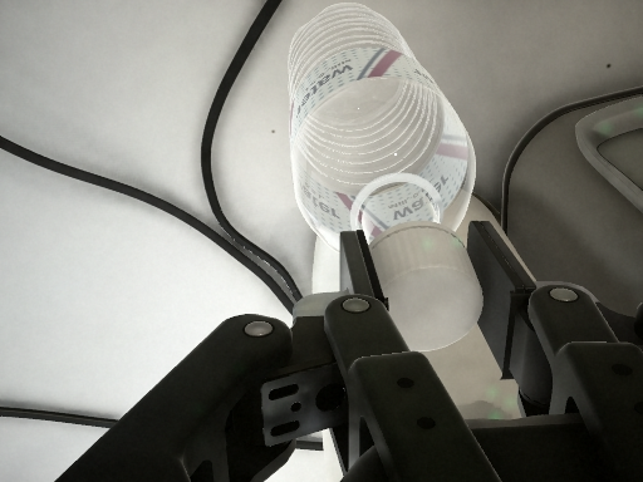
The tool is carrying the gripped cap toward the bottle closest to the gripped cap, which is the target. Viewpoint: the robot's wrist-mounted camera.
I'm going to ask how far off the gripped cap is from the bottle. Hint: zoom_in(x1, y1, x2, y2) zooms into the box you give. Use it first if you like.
zoom_in(300, 140, 530, 370)
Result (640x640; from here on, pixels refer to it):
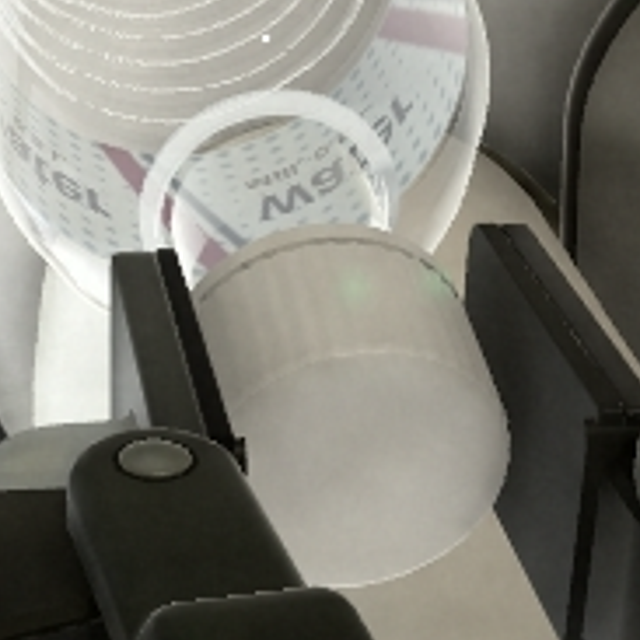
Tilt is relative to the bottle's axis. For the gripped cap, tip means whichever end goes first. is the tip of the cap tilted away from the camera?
no
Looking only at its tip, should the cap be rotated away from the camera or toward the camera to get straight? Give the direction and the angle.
Away from the camera, 5°
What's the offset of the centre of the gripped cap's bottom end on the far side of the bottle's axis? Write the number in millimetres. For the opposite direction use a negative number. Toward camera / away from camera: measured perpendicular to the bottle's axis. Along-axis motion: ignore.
-5
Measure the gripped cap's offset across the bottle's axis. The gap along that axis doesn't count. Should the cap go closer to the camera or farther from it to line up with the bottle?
Farther
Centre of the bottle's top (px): (294, 290)
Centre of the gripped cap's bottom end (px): (315, 347)
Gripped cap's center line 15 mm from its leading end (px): (347, 454)
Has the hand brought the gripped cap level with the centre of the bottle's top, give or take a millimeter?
No
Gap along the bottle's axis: 19 mm
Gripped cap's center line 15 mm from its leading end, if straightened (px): (346, 442)
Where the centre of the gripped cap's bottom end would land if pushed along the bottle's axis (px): (281, 245)
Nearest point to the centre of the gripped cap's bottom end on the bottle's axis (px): (328, 394)
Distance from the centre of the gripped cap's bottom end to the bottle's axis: 5 mm
